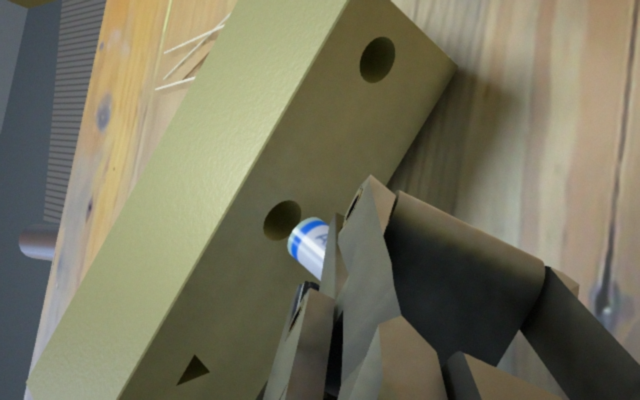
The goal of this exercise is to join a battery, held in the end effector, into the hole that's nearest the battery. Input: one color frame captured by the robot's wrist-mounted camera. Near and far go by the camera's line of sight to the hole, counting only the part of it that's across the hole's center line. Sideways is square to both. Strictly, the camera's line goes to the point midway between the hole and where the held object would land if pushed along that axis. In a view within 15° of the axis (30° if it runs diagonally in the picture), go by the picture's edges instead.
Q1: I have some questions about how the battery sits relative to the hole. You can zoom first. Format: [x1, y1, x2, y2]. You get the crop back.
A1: [250, 150, 370, 270]
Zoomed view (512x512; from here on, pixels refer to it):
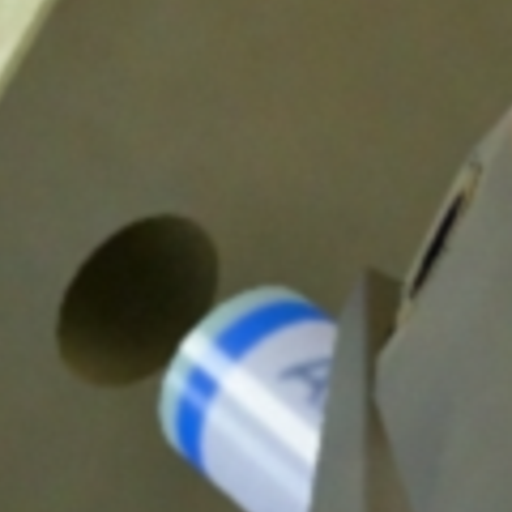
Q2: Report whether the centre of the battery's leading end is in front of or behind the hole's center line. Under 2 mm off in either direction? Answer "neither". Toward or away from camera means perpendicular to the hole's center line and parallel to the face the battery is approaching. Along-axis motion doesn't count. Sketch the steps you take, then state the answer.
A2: Leading end at [236, 370], hole at [139, 302]
Gap along the axis ≈ 14.3 mm
Pushed straight in, it lands at [123, 276]
Its miss has a component of 29.0 px toward the viewer
Scale that way ≈ 9.09 px/mm
Offset = 29.0 / 9.09 = 3.2 mm
Answer: In front
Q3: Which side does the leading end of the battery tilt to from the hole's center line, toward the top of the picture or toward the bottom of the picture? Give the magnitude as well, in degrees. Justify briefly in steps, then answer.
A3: Leading end at [236, 370]
10 mm back along its center line: [322, 442]
If it were straight, that would be at [322, 441]
The difference has a component of 0.4 px toward the bottom of the picture
At about 14.64 px/mm, that's 0.4 / 14.64 = 0.0 mm
Its rear end leans asin(0.0 / 10) = 0° that way
Answer: 0°
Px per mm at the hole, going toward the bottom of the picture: 13.3
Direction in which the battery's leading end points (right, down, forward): [-0.61, -0.46, 0.65]
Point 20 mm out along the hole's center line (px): [300, 436]
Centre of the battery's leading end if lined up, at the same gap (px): [251, 396]
